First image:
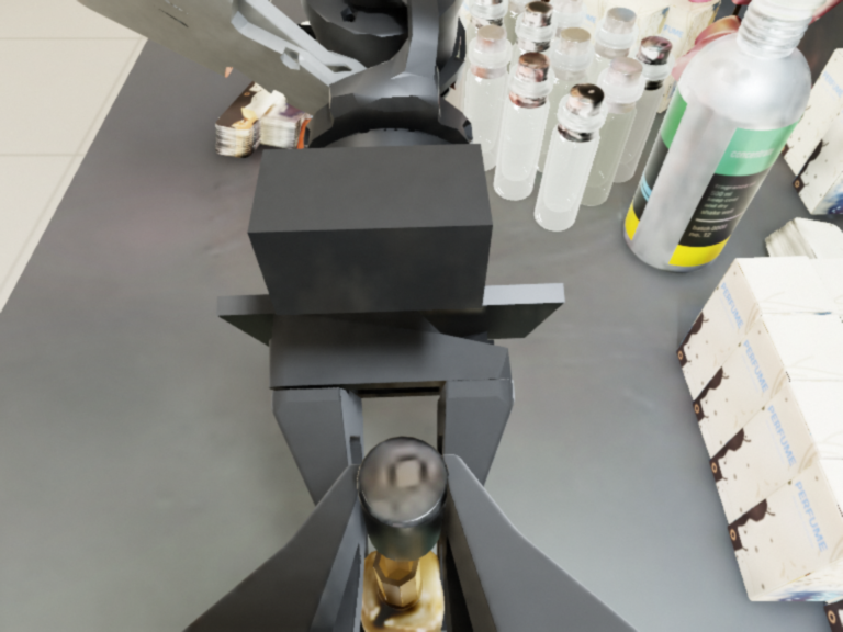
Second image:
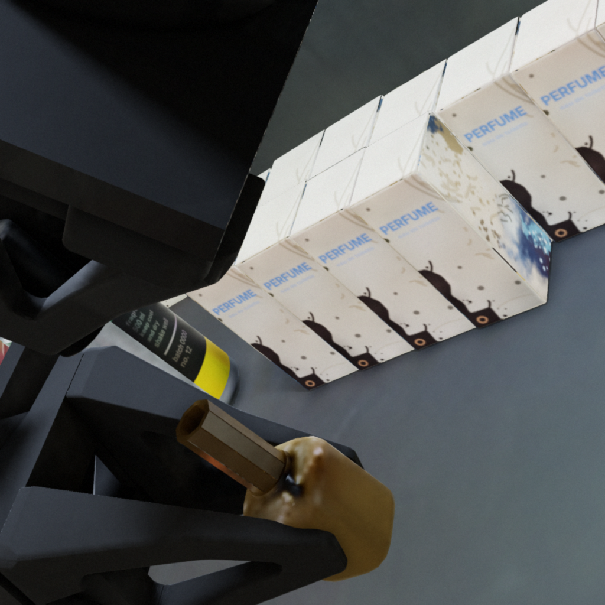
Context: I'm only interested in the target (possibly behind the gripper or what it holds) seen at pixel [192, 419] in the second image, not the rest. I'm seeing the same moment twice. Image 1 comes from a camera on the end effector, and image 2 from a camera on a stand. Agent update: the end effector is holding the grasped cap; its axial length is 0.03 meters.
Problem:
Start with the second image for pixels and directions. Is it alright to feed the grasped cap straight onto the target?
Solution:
No. Tilt the grasped cap's rear end 2.8 degrees toward the bottom of the picture and 2.1 degrees away from the viewer, pivoting on its leading end. Move the grasped cap 2.7 mm toward the bottom of the picture and 1.2 mm toward the viewer. Then push it straight on.
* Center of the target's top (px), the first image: (396, 561)
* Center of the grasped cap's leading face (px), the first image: (404, 523)
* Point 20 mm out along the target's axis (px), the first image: (393, 539)
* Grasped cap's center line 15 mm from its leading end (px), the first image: (403, 502)
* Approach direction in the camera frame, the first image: [0.00, 0.60, 0.80]
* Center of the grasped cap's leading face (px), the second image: (87, 330)
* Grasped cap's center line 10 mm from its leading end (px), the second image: (53, 302)
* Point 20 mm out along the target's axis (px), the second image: (127, 373)
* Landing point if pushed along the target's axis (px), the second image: (196, 409)
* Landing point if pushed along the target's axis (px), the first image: (407, 563)
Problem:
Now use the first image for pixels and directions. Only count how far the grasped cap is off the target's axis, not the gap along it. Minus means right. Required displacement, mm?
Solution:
2.9 mm
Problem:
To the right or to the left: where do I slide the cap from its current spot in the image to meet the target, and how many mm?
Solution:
To the left, 2.9 mm
